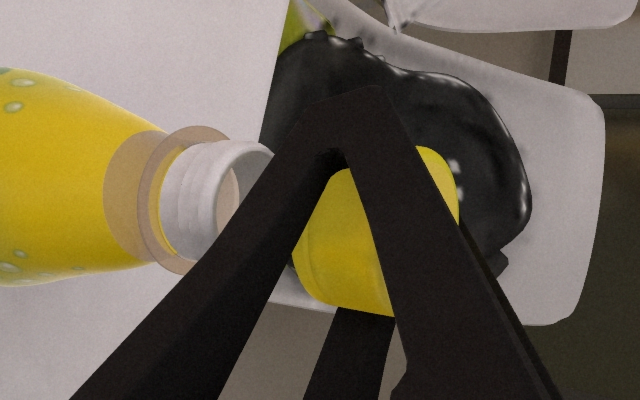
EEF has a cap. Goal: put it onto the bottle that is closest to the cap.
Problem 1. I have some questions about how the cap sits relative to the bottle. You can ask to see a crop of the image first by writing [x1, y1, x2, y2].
[140, 100, 440, 400]
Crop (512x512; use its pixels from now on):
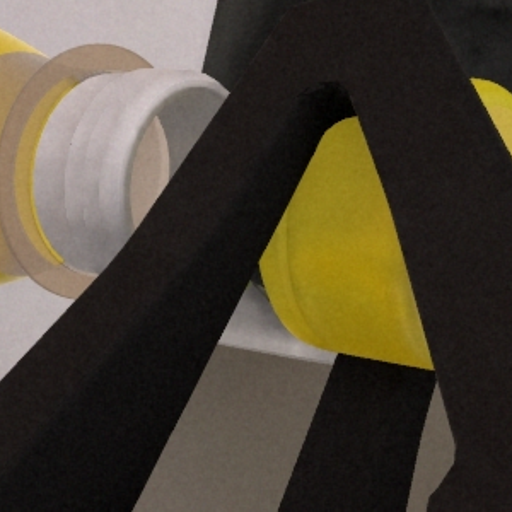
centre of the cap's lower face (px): [342, 206]
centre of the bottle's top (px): [194, 184]
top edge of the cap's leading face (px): [362, 66]
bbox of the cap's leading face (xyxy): [251, 64, 416, 346]
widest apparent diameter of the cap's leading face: 283 px
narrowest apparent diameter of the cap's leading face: 161 px
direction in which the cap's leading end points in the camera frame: [-0.80, -0.11, 0.59]
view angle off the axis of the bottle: 49.3°
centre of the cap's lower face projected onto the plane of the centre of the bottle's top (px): [208, 189]
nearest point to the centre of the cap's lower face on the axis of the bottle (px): [330, 201]
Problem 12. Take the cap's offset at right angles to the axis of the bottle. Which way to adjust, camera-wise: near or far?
Near.
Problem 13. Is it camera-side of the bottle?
No.
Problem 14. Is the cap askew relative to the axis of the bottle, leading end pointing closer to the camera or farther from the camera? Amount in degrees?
1.4° farther
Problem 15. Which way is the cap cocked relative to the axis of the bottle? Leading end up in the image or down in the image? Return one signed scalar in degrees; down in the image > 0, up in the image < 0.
-1.3
